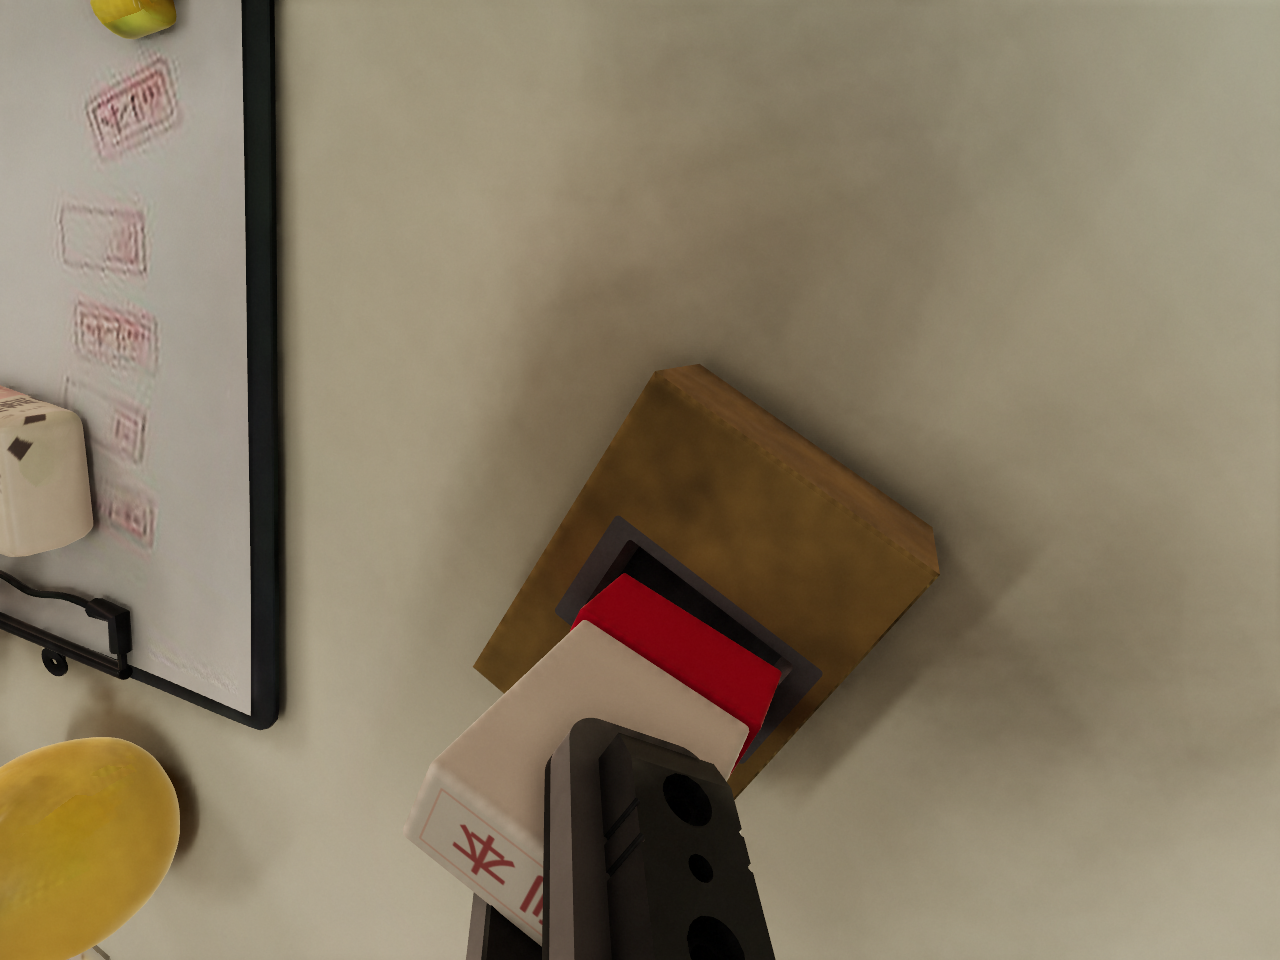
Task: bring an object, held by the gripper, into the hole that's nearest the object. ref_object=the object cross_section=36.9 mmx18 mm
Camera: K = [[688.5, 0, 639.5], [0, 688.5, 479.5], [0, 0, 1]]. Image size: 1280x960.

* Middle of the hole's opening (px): (679, 640)
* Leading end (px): (682, 653)
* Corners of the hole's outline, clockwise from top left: (629, 538), (795, 666), (730, 741), (576, 616)
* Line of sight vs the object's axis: 31°
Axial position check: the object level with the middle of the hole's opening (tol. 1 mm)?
No
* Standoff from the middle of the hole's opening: 4.8 mm
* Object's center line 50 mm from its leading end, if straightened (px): (576, 810)
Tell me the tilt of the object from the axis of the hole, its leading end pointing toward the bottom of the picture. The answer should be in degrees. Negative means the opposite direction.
0
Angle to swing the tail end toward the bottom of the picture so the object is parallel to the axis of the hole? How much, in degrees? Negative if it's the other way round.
0
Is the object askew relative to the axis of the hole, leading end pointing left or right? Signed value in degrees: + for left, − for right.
-1
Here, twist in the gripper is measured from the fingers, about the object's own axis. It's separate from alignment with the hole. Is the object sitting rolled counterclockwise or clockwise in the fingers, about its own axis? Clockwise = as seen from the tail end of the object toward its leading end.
Counterclockwise
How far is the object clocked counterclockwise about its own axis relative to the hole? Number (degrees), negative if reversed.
7
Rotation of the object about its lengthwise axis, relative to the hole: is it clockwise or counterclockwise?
Counterclockwise
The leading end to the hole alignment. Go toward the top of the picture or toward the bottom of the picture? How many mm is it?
Up, 0.5 mm
